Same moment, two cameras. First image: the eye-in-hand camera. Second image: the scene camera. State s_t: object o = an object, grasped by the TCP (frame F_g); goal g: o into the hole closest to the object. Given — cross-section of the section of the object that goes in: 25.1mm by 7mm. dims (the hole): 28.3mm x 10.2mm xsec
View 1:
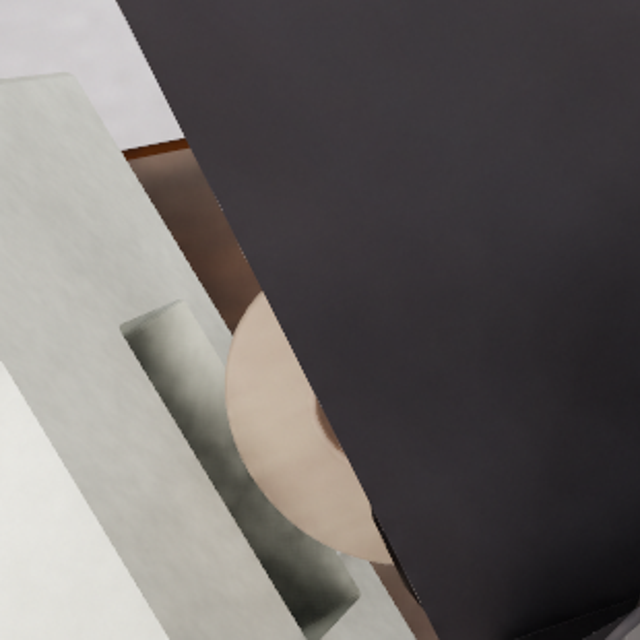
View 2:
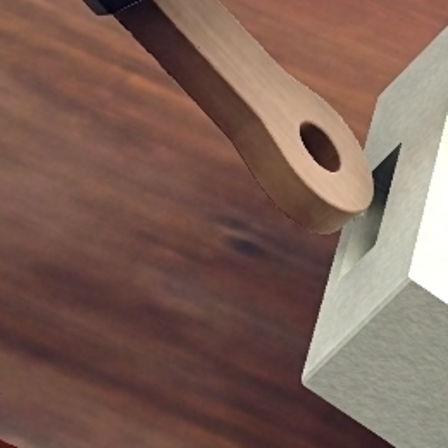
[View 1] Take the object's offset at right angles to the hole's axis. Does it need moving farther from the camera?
No.
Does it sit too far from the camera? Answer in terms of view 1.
Yes.
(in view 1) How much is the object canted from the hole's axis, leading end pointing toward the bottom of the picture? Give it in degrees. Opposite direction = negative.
-7.3
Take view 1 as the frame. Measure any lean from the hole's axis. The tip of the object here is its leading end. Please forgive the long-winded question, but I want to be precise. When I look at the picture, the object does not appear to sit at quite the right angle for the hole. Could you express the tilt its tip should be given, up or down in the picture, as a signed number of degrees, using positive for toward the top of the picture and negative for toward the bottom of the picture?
-7.3°
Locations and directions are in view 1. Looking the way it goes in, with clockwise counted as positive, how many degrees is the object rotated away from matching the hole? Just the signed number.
-5.2
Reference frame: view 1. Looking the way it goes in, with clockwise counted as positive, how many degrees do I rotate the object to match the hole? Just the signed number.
+5.2
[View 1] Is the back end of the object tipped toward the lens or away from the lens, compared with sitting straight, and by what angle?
Toward the lens, 9.3°
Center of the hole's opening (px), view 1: (244, 465)
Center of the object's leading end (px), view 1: (267, 447)
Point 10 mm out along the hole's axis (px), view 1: (349, 402)
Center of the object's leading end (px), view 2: (357, 212)
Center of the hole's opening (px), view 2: (370, 210)
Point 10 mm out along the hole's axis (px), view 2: (321, 175)
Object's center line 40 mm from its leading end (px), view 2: (189, 32)
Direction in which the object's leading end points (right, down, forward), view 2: [0.65, 0.71, 0.27]
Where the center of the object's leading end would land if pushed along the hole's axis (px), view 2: (364, 217)
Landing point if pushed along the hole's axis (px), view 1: (252, 456)
